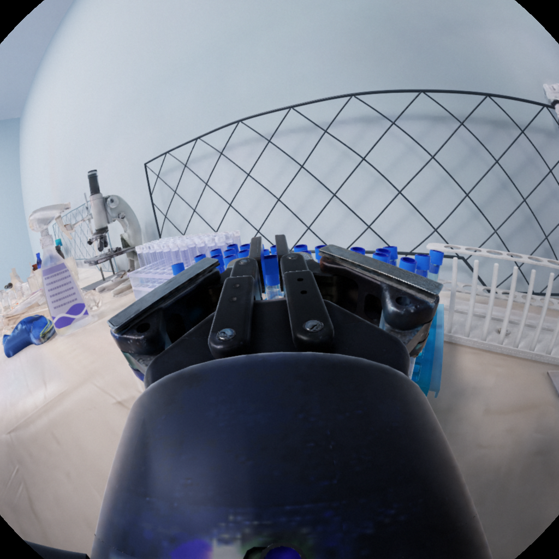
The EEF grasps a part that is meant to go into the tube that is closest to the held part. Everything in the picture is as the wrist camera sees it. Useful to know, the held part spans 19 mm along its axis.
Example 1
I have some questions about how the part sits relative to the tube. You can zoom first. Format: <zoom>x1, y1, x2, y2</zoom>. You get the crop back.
<zoom>210, 240, 310, 340</zoom>
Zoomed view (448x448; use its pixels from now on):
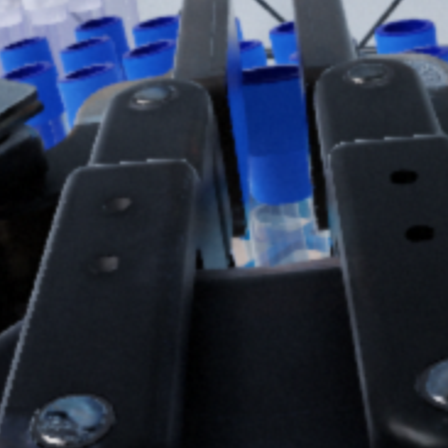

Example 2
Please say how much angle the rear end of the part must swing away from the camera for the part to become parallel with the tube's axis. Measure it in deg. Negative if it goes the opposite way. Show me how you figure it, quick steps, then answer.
Leading end at [284, 195]
10 mm back along its center line: [276, 131]
If it were straight, that would be at [276, 132]
The difference has a component of 1.0 px farther from the camera
At about 1.95 px/mm, that's 1.0 / 1.95 = 0.5 mm
Its rear end leans asin(0.5 / 10) = 3° that way, so its leading end points closer to the camera
Answer: -3

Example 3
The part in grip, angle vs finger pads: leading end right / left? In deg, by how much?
Right, 1°

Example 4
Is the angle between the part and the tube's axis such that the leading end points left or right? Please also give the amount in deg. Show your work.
Leading end at [284, 195]
10 mm back along its center line: [276, 131]
If it were straight, that would be at [276, 132]
The difference has a component of 0.7 px right
At about 6.73 px/mm, that's 0.7 / 6.73 = 0.1 mm
Its rear end leans asin(0.1 / 10) = 1° that way, so its leading end points left
Answer: Left, 1°

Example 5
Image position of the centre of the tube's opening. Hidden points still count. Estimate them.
[285, 211]

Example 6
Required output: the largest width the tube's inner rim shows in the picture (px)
65 px

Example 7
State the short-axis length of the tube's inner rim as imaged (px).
23 px

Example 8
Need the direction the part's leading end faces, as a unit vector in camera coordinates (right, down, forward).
[0.11, 0.95, 0.28]

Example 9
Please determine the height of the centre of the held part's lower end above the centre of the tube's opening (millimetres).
2.7 mm

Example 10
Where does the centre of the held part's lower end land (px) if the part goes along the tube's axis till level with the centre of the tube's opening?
[286, 212]

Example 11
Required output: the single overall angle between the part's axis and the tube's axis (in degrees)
3°
